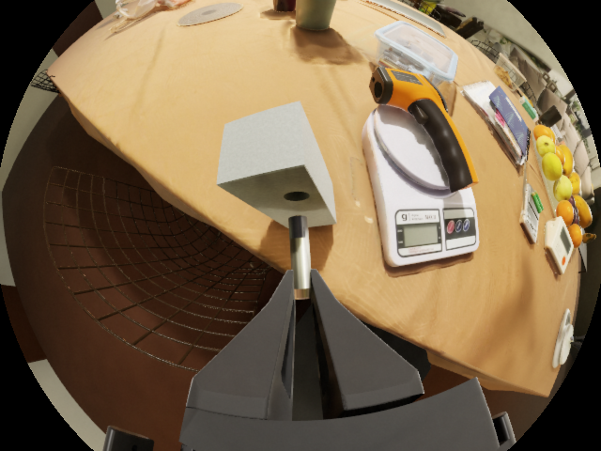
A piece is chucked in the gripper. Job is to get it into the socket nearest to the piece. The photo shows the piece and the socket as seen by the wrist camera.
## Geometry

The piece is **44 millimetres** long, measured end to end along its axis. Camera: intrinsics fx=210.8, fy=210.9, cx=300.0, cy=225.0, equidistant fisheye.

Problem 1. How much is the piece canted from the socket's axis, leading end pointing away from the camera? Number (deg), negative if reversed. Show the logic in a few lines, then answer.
If it were straight, the piece would be seen about 74° from end-on
It's seen about 76° from end-on
Its tail end leans 76 - 74 = 2° further from the camera, so its leading end points nearer to the camera
=> -2
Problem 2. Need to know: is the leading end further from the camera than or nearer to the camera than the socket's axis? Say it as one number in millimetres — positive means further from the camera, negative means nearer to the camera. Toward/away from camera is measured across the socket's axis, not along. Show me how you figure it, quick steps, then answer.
Leading end at (297, 215), socket at (296, 196)
Gap along the axis ≈ 10.1 mm
Pushed straight in, it lands at (296, 198)
Its miss has a component of 1.8 px further from the camera
Scale that way ≈ 0.66 px/mm
Offset = 1.8 / 0.66 = 2.7 mm
=> 2.7
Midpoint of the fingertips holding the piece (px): (302, 277)
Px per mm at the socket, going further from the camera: 0.7
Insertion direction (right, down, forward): [-0.05, -0.97, 0.24]
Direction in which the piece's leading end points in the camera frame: [-0.06, -0.98, 0.20]
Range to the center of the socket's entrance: 11.5 cm
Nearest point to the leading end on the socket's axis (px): (297, 214)
